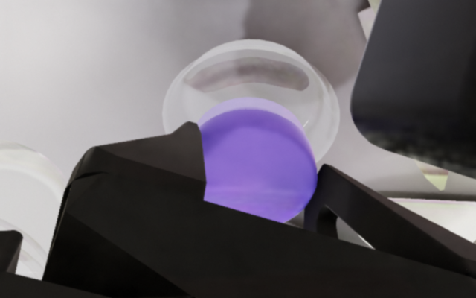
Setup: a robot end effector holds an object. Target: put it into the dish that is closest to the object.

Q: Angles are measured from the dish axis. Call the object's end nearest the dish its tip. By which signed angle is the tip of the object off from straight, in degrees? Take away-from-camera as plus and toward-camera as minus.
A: +7°

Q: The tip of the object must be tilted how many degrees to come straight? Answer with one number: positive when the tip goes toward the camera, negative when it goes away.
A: +7°
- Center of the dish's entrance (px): [250, 121]
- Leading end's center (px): [248, 147]
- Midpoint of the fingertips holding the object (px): [253, 161]
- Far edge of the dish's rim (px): [248, 181]
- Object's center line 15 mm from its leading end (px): [248, 175]
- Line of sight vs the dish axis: 38°
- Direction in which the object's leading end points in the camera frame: [0.01, -0.57, 0.82]
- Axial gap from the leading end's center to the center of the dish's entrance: 13.2 mm
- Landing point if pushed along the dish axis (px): [249, 121]
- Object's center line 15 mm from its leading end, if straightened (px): [247, 180]
